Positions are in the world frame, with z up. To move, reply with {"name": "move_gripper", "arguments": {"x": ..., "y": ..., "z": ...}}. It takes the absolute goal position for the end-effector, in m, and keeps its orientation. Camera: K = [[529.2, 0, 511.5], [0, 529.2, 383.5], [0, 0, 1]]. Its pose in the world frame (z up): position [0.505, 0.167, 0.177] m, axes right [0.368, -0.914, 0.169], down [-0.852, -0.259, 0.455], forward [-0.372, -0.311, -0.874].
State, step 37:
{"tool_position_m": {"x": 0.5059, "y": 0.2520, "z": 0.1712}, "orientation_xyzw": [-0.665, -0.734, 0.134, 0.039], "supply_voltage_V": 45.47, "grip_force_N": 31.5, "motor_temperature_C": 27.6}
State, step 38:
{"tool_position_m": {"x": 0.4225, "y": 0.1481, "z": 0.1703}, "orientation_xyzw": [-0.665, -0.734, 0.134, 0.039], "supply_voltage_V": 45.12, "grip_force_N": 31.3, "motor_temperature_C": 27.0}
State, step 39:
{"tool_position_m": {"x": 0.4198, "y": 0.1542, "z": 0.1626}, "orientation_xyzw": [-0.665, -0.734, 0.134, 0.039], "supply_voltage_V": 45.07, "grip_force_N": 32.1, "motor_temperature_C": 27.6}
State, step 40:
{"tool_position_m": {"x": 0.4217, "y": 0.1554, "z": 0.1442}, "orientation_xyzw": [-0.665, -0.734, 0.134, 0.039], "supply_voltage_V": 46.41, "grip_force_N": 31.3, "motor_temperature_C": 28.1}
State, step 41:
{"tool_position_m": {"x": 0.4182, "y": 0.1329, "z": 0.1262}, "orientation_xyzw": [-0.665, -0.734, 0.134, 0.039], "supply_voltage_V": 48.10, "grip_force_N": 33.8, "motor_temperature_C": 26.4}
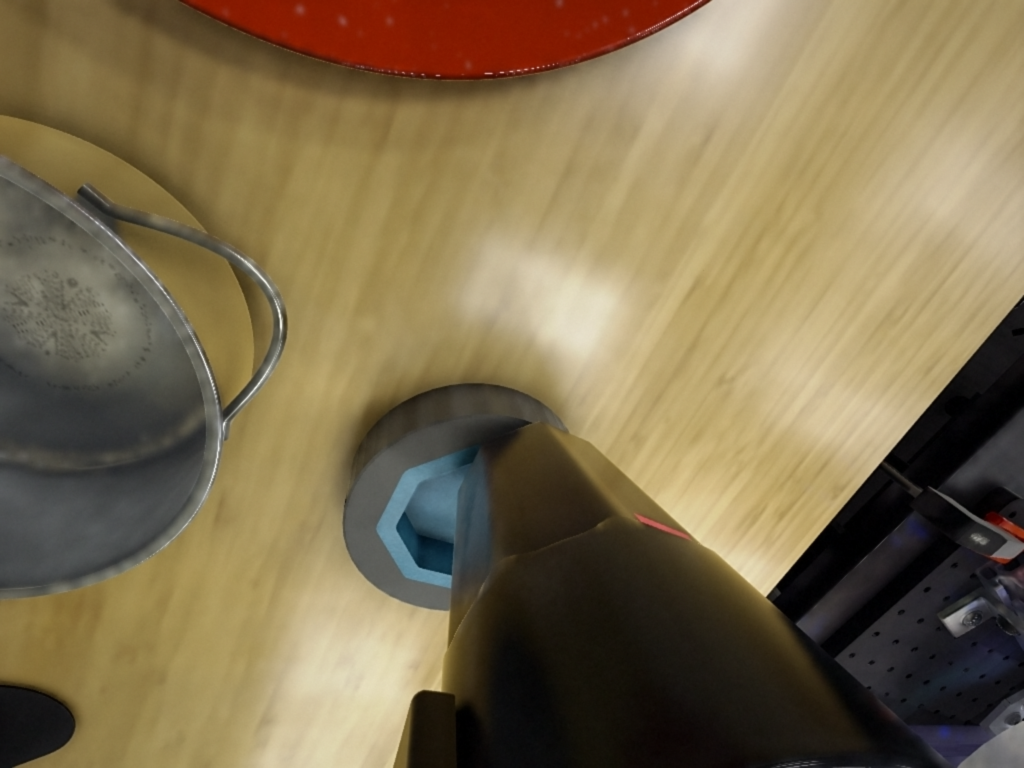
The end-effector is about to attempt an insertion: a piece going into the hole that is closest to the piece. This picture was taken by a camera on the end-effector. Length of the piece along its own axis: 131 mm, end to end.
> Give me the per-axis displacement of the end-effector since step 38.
{"x": -0.0043, "y": -0.0152, "z": -0.0441}
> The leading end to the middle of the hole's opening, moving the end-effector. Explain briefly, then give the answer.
Now at {"x": 0.4182, "y": 0.1329, "z": 0.1262}
Move by {"x": -0.0249, "y": 0.0125, "z": -0.0068}
x: 0.4182 - 0.0249 = 0.3933
y: 0.1329 + 0.0125 = 0.1454
z: 0.1262 - 0.0068 = 0.1194
Answer: {"name": "move_gripper", "arguments": {"x": 0.3933, "y": 0.1454, "z": 0.1194}}
